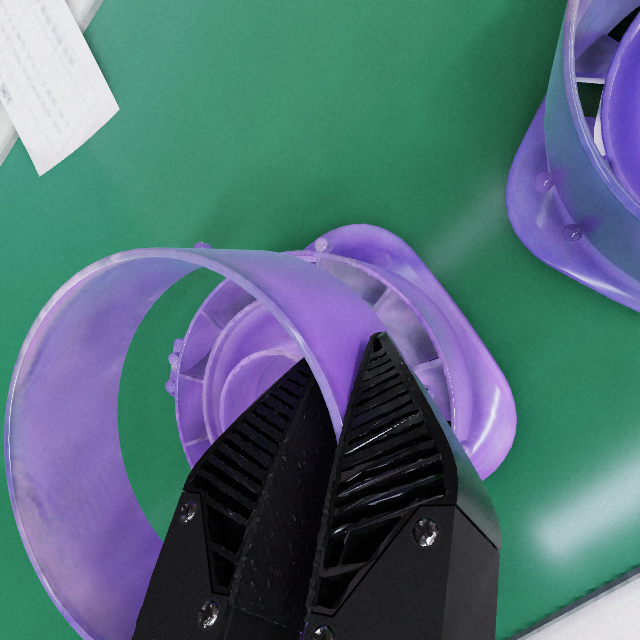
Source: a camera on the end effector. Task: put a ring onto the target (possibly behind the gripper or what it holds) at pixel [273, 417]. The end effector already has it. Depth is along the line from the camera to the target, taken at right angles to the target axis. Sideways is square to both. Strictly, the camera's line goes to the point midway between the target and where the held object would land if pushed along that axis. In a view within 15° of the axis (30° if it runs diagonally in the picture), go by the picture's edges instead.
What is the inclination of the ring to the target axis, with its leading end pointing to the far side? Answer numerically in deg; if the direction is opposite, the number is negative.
1

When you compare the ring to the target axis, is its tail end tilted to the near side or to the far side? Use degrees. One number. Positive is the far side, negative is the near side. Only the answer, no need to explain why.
-1

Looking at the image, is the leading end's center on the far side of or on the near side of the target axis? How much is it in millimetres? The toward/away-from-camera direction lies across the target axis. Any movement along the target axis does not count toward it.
far side, 5.7 mm

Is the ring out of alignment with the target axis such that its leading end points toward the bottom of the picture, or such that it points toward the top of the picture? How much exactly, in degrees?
0°

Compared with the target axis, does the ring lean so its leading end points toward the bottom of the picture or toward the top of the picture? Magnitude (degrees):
0°
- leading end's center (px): [246, 428]
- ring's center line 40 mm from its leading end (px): [170, 458]
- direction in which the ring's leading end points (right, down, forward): [0.41, -0.02, 0.91]
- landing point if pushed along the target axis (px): [261, 422]
